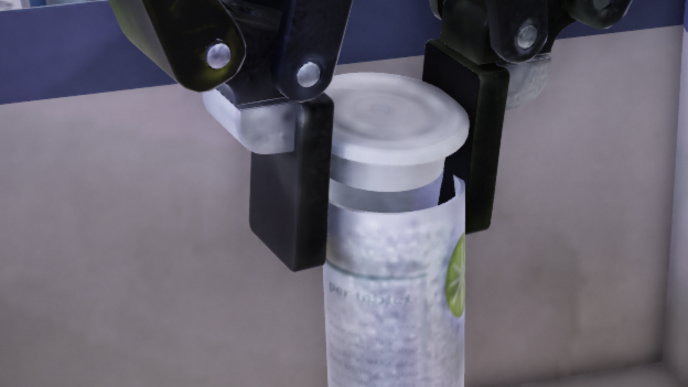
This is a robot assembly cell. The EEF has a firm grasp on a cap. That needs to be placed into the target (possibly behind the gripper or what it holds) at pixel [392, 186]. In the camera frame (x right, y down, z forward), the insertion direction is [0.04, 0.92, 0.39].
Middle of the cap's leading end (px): (376, 157)
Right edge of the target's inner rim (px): (461, 184)
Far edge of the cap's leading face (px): (377, 126)
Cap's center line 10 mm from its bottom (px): (381, 113)
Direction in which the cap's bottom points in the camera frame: [-0.07, 0.85, 0.52]
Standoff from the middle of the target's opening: 0.0061 m
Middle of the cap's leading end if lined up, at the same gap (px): (391, 158)
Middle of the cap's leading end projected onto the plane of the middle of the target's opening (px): (377, 184)
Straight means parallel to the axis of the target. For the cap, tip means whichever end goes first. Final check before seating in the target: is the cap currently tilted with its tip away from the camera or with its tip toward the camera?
It is tilted with its tip 8° away from the camera.
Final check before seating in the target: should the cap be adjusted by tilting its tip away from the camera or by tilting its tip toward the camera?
It should be adjusted by tilting its tip 8° toward the camera.
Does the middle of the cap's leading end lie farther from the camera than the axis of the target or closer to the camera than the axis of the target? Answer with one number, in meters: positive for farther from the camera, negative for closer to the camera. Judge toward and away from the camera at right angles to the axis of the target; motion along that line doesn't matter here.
+0.0009
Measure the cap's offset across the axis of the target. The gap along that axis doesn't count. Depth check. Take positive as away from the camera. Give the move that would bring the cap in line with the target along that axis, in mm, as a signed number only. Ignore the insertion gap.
-0.9
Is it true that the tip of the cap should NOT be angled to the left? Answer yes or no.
yes
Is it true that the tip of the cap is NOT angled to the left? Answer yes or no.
no
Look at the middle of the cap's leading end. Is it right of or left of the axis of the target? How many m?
Left, 0.0029 m
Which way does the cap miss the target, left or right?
left
